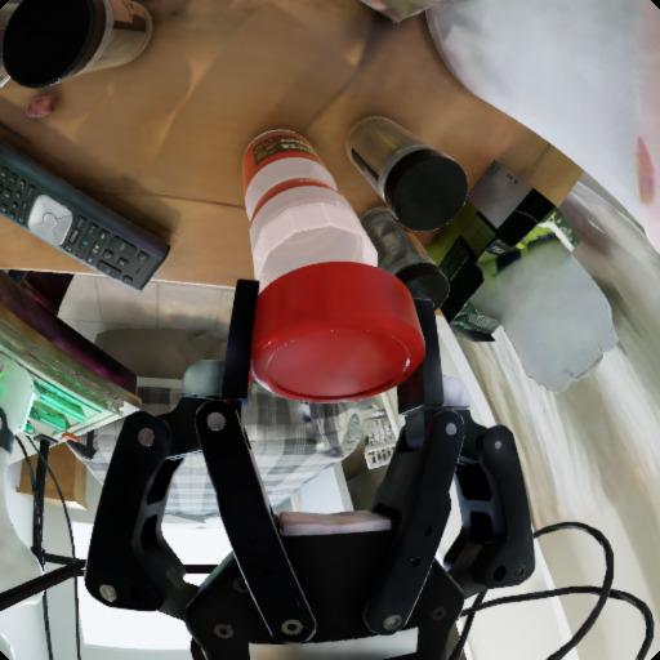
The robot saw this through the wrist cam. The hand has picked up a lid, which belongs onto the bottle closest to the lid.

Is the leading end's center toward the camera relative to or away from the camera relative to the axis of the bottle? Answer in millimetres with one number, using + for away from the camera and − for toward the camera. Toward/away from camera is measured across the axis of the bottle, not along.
0.3
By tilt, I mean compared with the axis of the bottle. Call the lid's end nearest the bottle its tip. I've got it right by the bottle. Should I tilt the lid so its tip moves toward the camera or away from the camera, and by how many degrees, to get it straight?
Tip away from the camera, 2°
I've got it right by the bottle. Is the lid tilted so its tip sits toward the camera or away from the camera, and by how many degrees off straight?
Tip toward the camera, 2°
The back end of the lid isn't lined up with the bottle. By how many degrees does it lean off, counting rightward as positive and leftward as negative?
-9°
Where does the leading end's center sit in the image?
[332, 320]
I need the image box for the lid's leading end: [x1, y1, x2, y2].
[251, 259, 412, 360]
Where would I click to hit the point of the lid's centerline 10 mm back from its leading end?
[335, 345]
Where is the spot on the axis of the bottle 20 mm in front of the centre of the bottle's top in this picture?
[331, 315]
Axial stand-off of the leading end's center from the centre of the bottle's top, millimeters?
22.3 mm
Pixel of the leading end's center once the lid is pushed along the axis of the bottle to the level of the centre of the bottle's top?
[319, 277]
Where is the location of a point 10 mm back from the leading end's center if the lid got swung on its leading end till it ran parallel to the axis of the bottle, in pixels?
[340, 343]
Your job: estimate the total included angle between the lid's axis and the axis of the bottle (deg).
9
